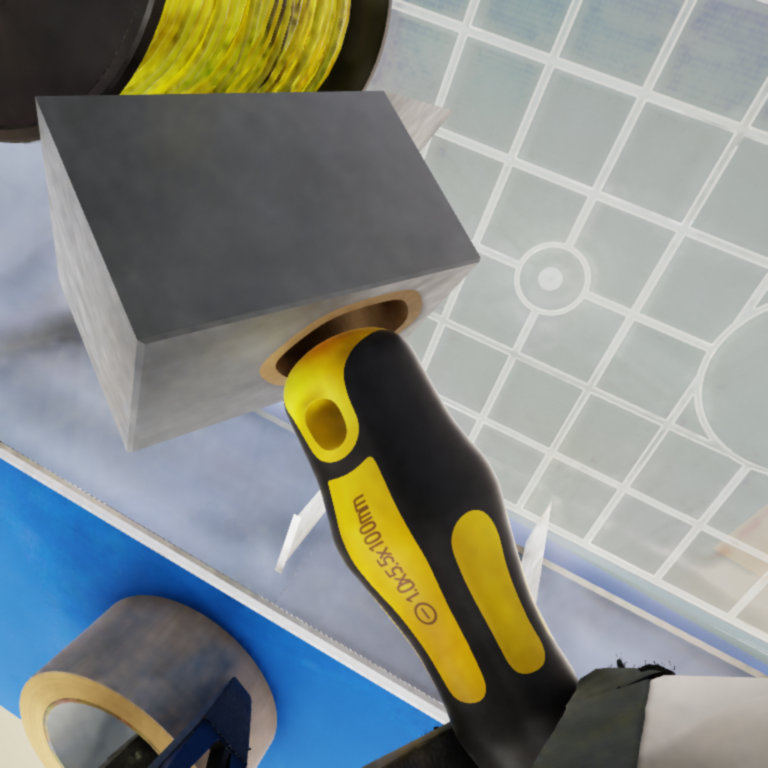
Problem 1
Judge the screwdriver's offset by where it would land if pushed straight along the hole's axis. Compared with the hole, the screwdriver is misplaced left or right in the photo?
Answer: Left

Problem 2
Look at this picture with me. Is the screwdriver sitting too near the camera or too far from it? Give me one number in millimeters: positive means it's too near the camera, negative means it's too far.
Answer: +5 mm

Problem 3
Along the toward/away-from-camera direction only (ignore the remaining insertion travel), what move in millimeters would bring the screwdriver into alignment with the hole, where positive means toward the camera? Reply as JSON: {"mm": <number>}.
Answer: {"mm": -5}

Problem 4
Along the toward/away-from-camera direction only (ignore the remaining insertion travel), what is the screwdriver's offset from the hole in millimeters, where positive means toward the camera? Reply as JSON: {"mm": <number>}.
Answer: {"mm": 5}
